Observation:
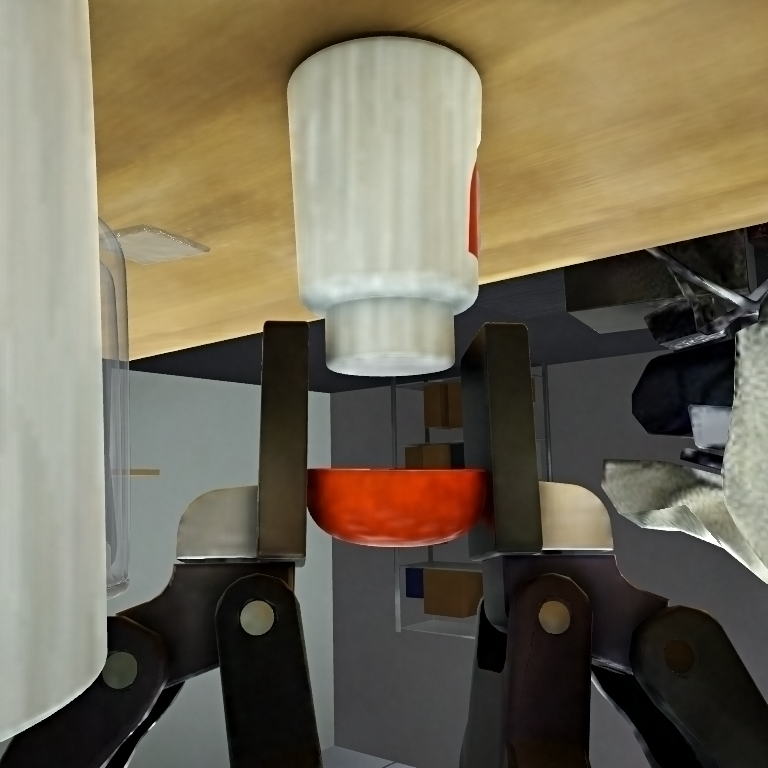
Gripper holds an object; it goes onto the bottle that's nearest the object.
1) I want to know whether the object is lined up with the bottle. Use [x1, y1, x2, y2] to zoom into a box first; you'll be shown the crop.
[230, 310, 500, 580]
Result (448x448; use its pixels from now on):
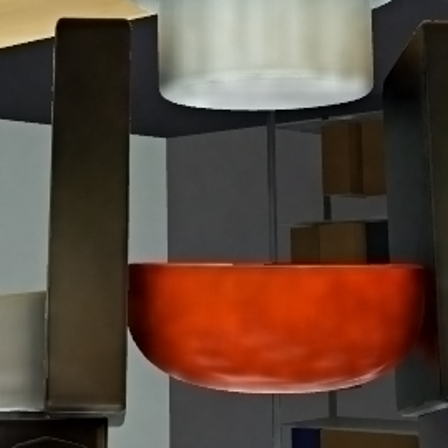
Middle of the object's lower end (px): (274, 263)
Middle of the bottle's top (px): (266, 96)
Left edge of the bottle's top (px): (158, 98)
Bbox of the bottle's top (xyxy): [160, 78, 374, 111]
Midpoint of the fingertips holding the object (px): (266, 61)
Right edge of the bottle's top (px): (375, 93)
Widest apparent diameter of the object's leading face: 303 px
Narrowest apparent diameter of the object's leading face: 4 px
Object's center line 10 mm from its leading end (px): (274, 366)
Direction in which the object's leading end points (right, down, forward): [0.00, -0.99, 0.10]
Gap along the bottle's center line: 17.2 mm
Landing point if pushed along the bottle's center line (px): (270, 91)
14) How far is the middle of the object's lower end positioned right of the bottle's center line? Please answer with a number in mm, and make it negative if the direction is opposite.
0.4
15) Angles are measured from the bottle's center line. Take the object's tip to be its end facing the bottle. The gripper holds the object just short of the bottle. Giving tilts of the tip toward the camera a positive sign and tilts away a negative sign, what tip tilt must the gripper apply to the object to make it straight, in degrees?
-2°
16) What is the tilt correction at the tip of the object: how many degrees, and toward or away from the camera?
2° away from the camera
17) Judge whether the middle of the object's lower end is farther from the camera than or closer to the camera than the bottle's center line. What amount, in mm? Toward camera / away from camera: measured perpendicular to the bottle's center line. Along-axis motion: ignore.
2.8 mm closer
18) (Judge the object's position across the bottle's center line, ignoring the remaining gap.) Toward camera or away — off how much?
2.8 mm toward the camera.
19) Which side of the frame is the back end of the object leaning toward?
Left
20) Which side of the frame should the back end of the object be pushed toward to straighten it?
Right
